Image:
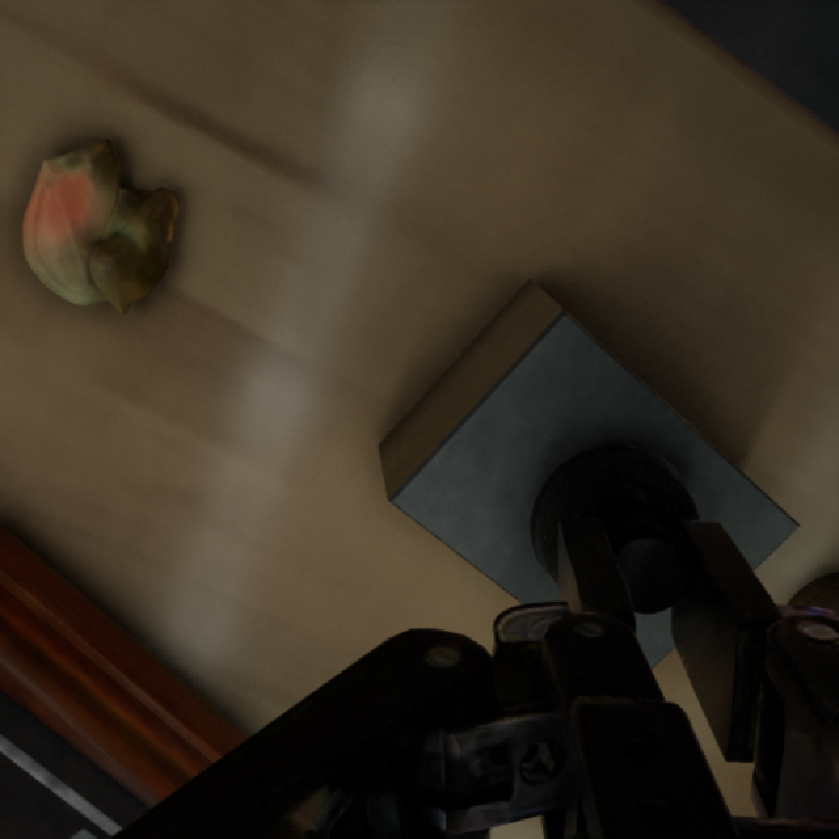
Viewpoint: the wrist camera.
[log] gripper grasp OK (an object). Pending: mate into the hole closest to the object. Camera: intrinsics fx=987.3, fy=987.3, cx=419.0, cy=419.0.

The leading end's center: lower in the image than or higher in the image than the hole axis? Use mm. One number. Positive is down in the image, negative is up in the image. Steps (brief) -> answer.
Leading end at [612, 524], hole at [611, 522]
Gap along the axis ≈ 4.0 mm
Pushed straight in, it lands at [606, 516]
Its miss has a component of 6.3 px up in the image
Scale that way ≈ 4.65 px/mm
Offset = 6.3 / 4.65 = 1.4 mm
=> -1.4
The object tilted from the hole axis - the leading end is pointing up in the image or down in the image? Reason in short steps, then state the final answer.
Leading end at [612, 524]
30 mm back along its center line: [642, 568]
If it were straight, that would be at [664, 602]
The difference has a component of 33.2 px up in the image
At about 5.48 px/mm, that's 33.2 / 5.48 = 6.1 mm
Its rear end leans asin(6.1 / 30) = 12° that way, so its leading end points down in the image
=> down
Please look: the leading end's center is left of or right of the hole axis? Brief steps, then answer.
Leading end at [612, 524], hole at [611, 522]
Gap along the axis ≈ 4.0 mm
Pushed straight in, it lands at [606, 516]
Its miss has a component of 4.8 px left
Scale that way ≈ 4.98 px/mm
Offset = 4.8 / 4.98 = 1.0 mm
=> left
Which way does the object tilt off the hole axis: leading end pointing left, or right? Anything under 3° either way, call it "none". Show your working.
Leading end at [612, 524]
30 mm back along its center line: [642, 568]
If it were straight, that would be at [664, 602]
The difference has a component of 23.2 px left
At about 5.97 px/mm, that's 23.2 / 5.97 = 3.9 mm
Its rear end leans asin(3.9 / 30) = 7° that way, so its leading end points right
=> right
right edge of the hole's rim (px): [691, 518]
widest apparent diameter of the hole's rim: 167 px
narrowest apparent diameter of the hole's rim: 146 px
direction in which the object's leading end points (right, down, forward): [0.03, -0.13, 0.99]
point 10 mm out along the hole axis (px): [626, 544]
